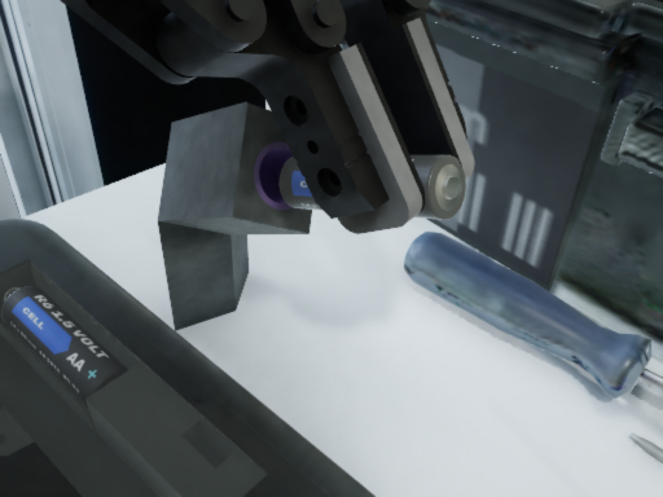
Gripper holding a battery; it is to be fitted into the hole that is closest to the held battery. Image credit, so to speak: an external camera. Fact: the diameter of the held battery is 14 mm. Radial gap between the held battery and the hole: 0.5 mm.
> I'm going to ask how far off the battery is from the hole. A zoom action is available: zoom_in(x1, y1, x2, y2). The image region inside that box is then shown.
zoom_in(200, 110, 340, 250)
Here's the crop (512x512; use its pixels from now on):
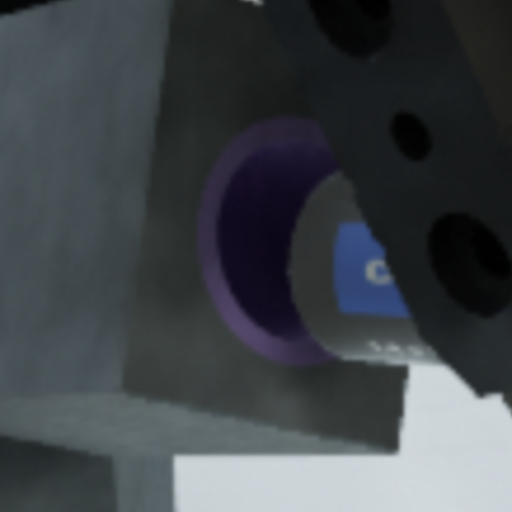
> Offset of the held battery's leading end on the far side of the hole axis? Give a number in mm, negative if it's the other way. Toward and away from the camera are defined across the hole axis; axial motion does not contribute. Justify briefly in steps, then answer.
Leading end at (354, 263), hole at (299, 241)
Gap along the axis ≈ 4.7 mm
Pushed straight in, it lands at (315, 267)
Its miss has a component of 13.4 px away from the camera
Scale that way ≈ 10.56 px/mm
Offset = 13.4 / 10.56 = 1.3 mm
So: 1.3
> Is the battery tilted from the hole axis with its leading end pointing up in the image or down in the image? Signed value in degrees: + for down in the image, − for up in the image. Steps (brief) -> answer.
Leading end at (354, 263)
10 mm back along its center line: (450, 267)
If it were straight, that would be at (443, 254)
The difference has a component of 13.6 px down in the image
At about 14.36 px/mm, that's 13.6 / 14.36 = 0.9 mm
Its back end leans asin(0.9 / 10) = 5° that way, so its leading end points up in the image
So: -5
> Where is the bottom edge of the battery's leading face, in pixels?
(359, 358)
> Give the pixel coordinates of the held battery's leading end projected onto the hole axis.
(338, 236)
